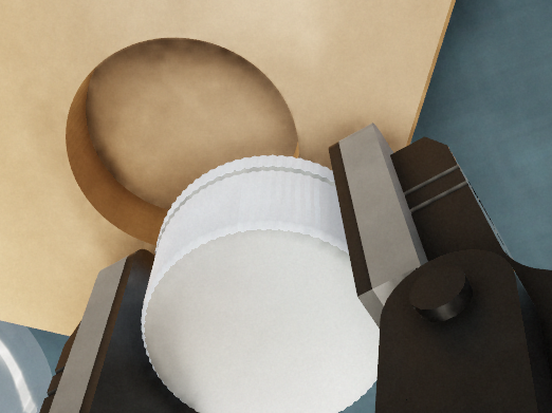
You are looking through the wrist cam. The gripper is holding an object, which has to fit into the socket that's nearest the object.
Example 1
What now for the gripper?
Tilt the object's rear end 4 degrees left, pivoting on its leading end. Move the object 15.8 mm left and 10.4 mm towards the camera. Then push it straight in.
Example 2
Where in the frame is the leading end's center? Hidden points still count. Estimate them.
(270, 255)
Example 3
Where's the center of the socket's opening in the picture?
(180, 149)
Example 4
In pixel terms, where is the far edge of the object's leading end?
(248, 344)
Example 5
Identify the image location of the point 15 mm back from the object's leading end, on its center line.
(272, 322)
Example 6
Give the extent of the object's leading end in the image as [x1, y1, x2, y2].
[158, 153, 385, 346]
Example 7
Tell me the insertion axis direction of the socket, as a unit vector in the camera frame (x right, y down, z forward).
[0.11, -0.38, 0.92]
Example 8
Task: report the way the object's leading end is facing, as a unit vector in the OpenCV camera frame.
[0.04, -0.39, 0.92]
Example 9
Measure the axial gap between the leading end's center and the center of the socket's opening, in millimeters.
5.8 mm
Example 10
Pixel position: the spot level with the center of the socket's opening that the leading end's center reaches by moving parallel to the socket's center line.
(272, 233)
